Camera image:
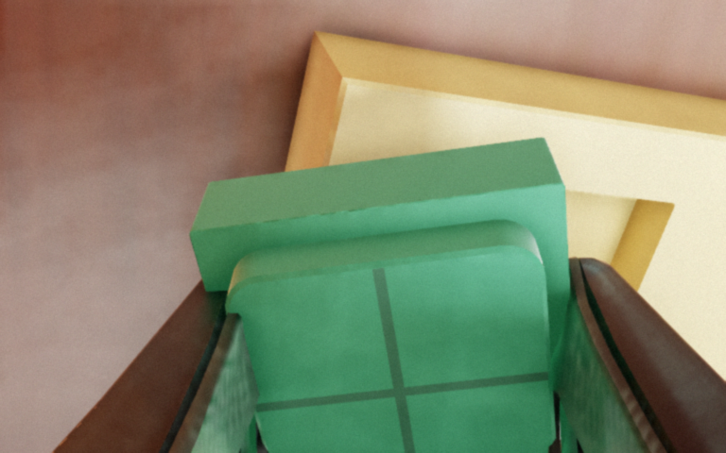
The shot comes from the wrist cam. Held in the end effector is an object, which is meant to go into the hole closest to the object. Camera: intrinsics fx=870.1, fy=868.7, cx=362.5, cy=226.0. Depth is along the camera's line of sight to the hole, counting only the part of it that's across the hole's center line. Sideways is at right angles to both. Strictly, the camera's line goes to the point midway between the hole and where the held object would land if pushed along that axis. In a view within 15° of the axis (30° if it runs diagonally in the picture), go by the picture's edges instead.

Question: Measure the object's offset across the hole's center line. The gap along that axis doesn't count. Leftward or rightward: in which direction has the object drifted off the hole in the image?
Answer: Leftward
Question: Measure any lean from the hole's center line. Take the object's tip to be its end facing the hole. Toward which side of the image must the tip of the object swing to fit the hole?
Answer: Left
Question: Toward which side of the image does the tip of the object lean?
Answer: Right
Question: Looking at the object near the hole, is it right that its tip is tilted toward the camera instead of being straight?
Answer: No
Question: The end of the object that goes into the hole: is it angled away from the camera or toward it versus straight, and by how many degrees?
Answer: Away from the camera, 7°
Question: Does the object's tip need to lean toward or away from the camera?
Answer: It needs to lean toward the camera.
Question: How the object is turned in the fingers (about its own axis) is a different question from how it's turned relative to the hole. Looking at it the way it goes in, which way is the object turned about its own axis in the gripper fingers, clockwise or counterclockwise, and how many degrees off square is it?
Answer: 8° counterclockwise
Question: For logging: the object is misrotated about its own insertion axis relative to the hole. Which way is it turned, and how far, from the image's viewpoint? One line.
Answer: counterclockwise 22 degrees
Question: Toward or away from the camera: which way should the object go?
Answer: Away from the camera
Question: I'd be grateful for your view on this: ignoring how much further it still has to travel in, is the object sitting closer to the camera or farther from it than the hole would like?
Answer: closer
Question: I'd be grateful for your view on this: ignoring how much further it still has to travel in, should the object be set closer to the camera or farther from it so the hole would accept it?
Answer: farther
